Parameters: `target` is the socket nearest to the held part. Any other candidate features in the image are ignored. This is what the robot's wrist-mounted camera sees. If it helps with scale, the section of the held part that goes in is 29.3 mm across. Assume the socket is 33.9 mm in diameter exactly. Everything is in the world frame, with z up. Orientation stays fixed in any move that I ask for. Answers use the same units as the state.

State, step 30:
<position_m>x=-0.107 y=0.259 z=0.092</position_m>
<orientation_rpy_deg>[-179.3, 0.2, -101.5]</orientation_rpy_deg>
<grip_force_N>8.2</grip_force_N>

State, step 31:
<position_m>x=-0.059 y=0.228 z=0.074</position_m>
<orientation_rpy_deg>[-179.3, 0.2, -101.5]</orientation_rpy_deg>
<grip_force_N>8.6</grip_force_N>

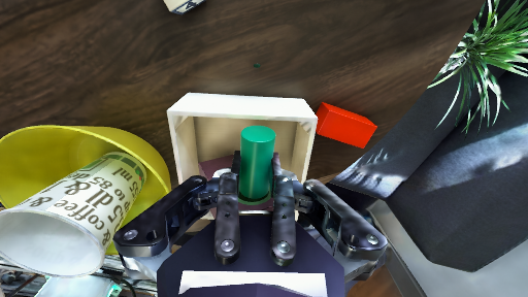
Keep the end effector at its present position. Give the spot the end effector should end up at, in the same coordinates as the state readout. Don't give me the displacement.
x=-0.059 y=0.228 z=0.074
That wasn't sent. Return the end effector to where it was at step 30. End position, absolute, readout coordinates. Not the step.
x=-0.107 y=0.259 z=0.092
